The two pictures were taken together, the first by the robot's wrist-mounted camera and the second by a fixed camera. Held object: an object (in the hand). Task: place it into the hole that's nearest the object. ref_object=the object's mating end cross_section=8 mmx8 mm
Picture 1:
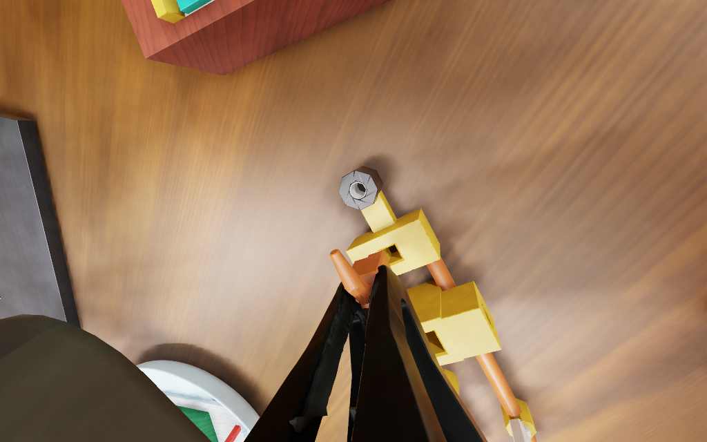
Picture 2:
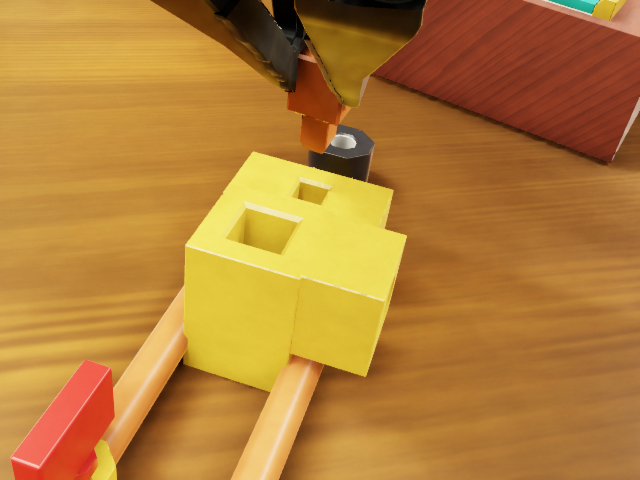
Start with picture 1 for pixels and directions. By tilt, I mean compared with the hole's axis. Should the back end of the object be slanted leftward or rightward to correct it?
It should be slanted leftward.

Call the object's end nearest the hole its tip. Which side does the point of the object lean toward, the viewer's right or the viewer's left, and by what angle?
The viewer's left, 2°

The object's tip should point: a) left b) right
b

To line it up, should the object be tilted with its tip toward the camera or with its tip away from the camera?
Tilt it 2° with its tip away from the camera.

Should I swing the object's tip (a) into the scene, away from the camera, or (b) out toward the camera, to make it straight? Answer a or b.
a

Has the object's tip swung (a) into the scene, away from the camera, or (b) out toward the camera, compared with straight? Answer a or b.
b

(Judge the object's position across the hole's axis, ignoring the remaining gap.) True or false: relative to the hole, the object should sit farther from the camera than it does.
True

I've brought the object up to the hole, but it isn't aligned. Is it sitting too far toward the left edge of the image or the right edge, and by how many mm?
The left edge, 4.9 mm

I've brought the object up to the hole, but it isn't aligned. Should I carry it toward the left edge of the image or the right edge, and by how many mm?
The right edge, 4.9 mm

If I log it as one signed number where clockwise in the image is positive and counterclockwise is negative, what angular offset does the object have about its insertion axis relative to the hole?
5°

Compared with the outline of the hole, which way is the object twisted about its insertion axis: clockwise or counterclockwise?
It's twisted clockwise.

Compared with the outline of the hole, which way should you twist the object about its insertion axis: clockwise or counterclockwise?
Twist it counterclockwise.
